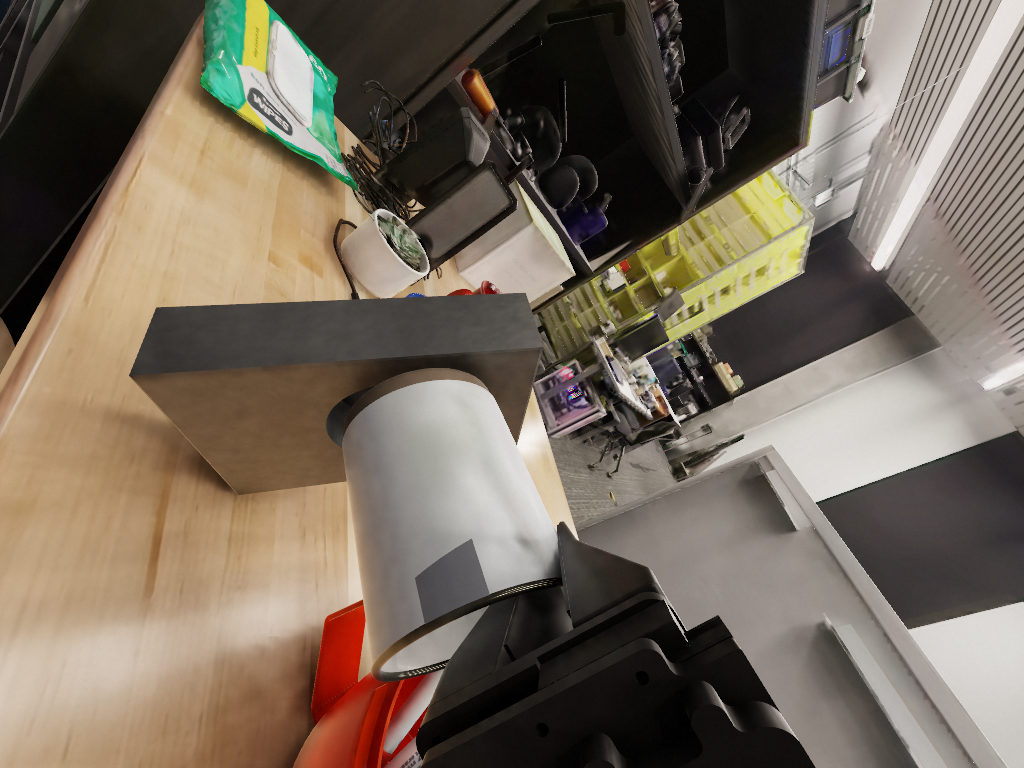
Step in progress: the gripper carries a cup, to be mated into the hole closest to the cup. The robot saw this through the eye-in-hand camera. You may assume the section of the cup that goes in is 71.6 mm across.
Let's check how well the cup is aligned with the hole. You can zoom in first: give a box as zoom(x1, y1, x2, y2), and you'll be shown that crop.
zoom(220, 250, 670, 700)
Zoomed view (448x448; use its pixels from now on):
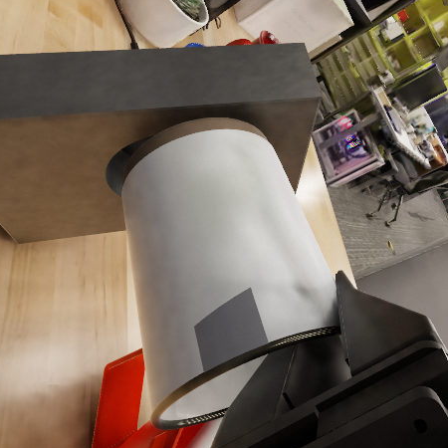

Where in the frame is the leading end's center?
(199, 166)

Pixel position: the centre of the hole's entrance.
(181, 173)

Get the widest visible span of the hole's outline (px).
146 px

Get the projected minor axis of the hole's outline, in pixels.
75 px

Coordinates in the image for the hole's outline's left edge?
(106, 180)

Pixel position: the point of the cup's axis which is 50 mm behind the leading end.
(227, 260)

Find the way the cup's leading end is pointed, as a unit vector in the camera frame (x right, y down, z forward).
[-0.36, -0.72, 0.60]

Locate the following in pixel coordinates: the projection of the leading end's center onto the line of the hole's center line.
(182, 189)

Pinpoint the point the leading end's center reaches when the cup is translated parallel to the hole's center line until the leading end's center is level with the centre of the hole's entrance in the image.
(197, 150)

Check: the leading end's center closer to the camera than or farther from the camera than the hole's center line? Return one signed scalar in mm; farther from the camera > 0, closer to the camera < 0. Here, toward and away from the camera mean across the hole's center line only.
-19.6

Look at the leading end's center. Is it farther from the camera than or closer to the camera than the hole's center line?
Closer

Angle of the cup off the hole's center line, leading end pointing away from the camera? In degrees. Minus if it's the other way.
5

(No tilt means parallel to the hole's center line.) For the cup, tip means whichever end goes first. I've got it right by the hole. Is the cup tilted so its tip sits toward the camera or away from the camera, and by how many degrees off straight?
Tip away from the camera, 5°
